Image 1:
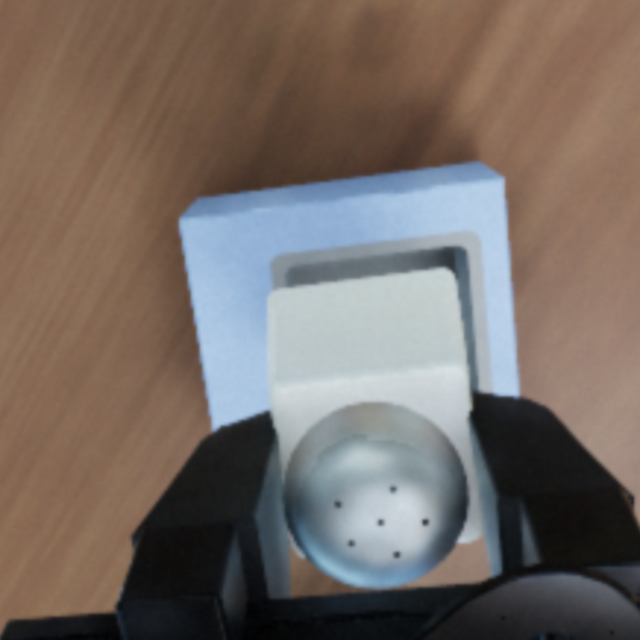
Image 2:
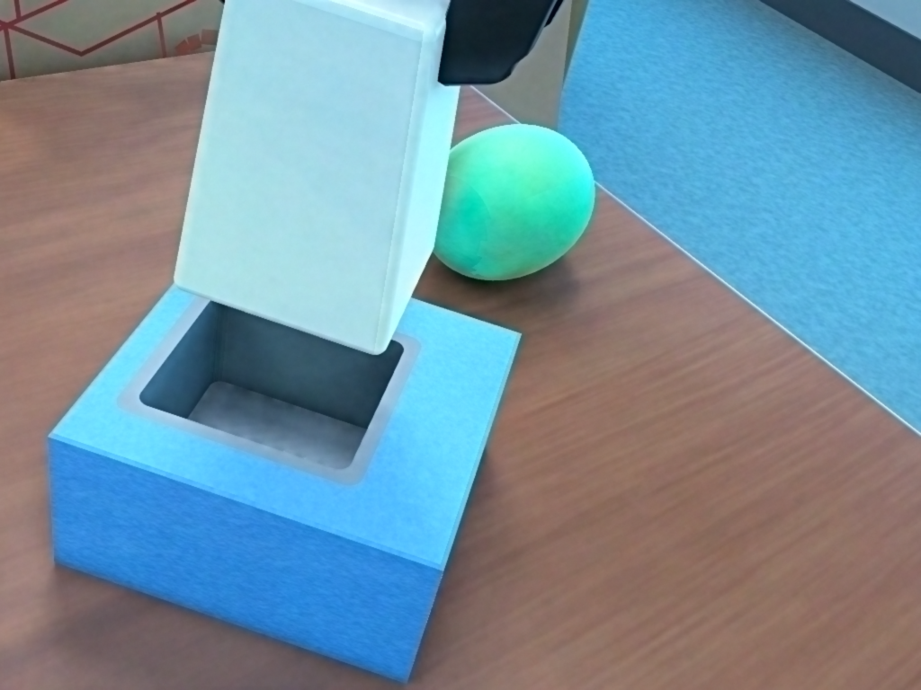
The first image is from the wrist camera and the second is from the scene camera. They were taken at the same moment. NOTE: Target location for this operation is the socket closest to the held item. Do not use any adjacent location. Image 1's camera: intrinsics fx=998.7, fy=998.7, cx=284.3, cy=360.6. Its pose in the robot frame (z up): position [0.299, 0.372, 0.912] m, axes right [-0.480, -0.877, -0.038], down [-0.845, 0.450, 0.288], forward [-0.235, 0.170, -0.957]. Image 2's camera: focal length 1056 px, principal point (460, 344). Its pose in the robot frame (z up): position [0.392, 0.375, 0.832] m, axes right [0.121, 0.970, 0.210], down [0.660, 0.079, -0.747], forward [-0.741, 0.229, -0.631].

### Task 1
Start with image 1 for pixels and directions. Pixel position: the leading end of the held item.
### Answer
(369, 362)
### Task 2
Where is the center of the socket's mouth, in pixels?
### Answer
(384, 339)
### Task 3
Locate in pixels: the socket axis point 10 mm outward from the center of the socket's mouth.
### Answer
(386, 351)
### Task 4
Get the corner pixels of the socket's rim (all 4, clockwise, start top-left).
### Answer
(284, 267), (467, 244), (480, 410), (306, 429)
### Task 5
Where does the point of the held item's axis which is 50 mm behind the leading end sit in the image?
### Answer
(377, 454)
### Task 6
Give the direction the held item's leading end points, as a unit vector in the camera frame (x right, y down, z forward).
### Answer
[0.06, -0.28, 0.96]
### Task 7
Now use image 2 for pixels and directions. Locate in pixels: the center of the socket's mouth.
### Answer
(279, 371)
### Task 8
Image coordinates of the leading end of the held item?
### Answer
(311, 267)
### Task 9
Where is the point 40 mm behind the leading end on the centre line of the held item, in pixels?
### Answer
(346, 59)
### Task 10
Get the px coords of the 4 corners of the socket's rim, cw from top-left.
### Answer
(222, 284), (406, 344), (346, 472), (134, 401)
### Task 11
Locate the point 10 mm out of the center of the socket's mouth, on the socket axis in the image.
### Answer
(285, 332)
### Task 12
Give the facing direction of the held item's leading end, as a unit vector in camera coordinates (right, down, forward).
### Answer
[-0.22, 0.73, 0.64]
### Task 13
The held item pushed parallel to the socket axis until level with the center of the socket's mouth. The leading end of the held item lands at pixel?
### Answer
(292, 390)
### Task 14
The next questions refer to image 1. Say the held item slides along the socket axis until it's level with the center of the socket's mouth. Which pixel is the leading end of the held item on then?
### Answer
(364, 324)
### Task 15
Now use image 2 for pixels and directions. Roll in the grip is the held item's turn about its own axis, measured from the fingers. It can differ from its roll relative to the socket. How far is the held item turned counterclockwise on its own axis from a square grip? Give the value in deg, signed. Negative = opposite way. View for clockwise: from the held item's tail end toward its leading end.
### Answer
+1
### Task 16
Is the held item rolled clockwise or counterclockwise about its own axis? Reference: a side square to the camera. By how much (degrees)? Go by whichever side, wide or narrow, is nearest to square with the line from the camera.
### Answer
clockwise, 14°
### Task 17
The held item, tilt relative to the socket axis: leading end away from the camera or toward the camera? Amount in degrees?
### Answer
away, 1°
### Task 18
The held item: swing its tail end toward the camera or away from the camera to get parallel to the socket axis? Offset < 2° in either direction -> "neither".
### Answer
neither
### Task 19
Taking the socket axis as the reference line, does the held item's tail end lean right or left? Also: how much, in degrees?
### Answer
right, 1°
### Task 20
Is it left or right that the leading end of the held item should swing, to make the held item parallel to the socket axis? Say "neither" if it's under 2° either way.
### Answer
neither
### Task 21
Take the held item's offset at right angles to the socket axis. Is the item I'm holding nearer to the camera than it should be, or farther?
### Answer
It's nearer than it should be.
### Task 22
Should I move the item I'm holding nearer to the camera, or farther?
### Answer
I should move it farther.
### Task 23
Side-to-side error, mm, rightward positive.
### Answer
2.9 mm
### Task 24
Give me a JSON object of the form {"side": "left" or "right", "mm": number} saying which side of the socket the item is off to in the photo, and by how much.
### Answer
{"side": "right", "mm": 2.9}
